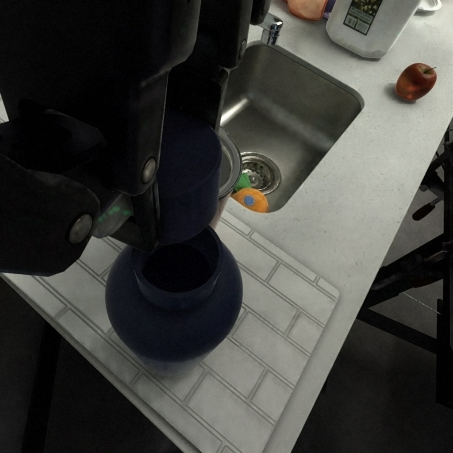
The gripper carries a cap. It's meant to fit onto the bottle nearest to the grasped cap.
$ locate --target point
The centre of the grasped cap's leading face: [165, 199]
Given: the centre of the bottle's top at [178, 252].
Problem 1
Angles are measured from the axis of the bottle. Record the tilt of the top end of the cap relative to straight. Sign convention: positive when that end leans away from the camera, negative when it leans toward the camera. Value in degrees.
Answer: 3.2°
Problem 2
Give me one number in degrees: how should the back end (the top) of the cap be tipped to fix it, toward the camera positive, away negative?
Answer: +3.2°
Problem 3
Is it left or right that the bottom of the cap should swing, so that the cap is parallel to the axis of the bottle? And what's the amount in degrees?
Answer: 5.0° left
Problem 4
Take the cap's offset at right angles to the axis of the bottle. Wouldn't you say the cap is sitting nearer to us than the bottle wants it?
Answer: No
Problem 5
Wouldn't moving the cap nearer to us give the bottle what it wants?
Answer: Yes
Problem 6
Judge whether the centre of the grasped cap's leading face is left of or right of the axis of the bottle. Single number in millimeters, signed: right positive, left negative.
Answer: -5.4
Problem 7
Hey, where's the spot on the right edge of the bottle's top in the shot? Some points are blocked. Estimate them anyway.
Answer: [224, 252]
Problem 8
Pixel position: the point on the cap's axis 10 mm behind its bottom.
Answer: [162, 182]
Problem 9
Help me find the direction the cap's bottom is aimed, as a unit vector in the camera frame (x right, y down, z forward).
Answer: [-0.07, 0.53, 0.85]
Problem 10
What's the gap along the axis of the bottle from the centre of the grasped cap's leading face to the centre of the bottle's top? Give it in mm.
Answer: 9.8 mm
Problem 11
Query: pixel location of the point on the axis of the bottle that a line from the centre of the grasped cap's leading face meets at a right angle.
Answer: [179, 242]
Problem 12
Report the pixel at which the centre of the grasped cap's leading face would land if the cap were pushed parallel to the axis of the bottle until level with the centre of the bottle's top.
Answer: [165, 212]
